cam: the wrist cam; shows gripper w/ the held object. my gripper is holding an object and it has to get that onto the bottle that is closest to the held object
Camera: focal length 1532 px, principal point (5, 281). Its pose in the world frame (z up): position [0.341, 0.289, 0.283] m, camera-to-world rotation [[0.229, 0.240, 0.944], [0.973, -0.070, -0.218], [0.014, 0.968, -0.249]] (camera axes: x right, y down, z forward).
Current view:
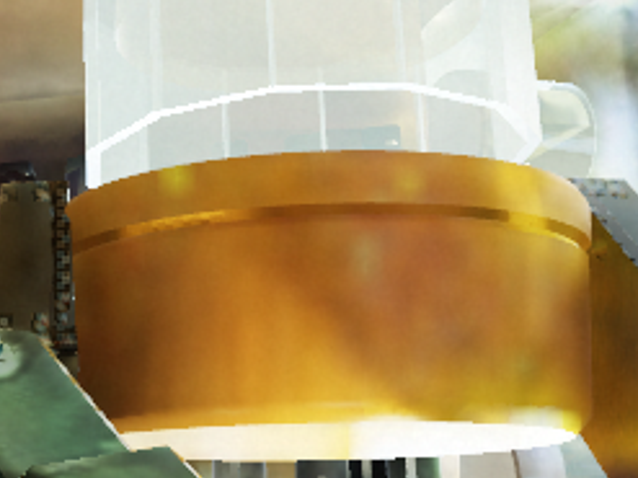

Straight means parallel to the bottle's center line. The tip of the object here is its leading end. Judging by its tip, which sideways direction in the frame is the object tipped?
Right
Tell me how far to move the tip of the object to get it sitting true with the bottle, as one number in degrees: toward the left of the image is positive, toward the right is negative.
1.9°
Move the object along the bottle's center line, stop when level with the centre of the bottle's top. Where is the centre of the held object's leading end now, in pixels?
(307, 156)
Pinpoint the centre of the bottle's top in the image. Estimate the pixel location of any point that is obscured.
(304, 166)
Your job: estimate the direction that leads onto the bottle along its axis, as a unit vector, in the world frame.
[0.00, 0.00, -1.00]
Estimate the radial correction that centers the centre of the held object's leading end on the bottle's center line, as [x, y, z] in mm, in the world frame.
[3.2, -0.5, 0.0]
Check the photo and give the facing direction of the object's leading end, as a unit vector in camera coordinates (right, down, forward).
[0.01, -0.98, 0.19]
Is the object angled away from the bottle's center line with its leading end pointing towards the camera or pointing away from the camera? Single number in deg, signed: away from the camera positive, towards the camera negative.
-3.2
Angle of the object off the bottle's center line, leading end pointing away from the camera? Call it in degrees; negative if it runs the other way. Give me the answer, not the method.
-3.2
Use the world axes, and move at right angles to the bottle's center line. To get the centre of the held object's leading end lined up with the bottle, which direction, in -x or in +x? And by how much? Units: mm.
+x, 3 mm
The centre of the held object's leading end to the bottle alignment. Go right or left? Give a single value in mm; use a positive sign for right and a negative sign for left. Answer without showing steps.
0
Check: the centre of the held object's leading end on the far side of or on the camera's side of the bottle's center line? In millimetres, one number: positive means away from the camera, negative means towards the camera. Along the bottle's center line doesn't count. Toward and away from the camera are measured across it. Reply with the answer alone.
-3
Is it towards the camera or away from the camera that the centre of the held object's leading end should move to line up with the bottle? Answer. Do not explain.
Away
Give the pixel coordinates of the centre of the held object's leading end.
(311, 216)
